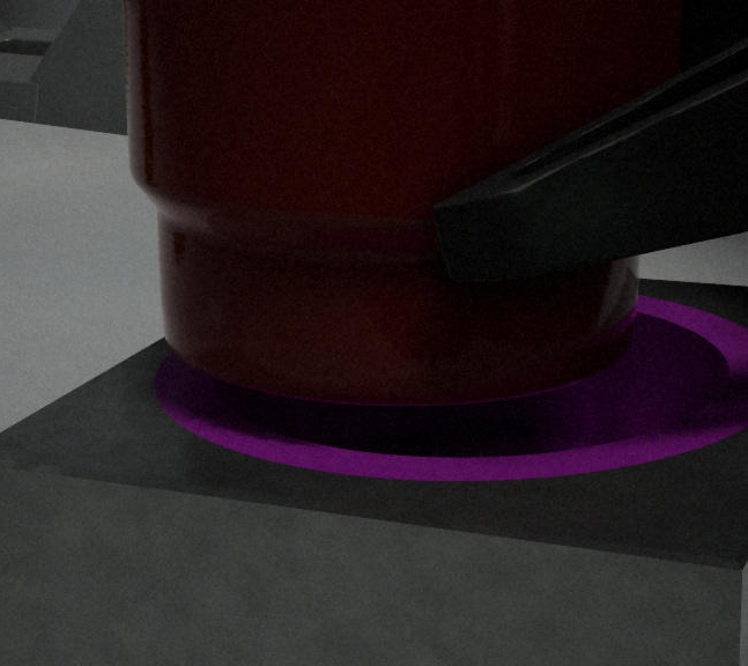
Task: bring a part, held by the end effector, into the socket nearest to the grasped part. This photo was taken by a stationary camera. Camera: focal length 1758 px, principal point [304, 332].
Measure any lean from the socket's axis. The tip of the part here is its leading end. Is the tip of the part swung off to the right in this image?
No.

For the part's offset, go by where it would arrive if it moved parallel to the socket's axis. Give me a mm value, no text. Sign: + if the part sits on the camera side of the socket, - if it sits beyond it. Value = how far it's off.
2.8

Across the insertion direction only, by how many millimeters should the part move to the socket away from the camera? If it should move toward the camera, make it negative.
+2.8 mm

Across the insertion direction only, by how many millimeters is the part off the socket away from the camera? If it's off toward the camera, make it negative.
-2.8 mm

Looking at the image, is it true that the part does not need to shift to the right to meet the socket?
No

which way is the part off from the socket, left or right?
left

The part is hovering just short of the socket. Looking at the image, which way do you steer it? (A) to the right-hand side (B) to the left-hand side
A
